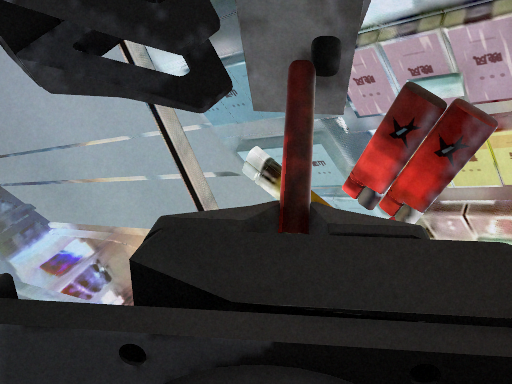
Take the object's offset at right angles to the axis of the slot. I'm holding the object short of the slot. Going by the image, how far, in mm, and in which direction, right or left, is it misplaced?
8.3 mm, left
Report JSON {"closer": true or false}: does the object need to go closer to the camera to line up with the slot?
{"closer": true}
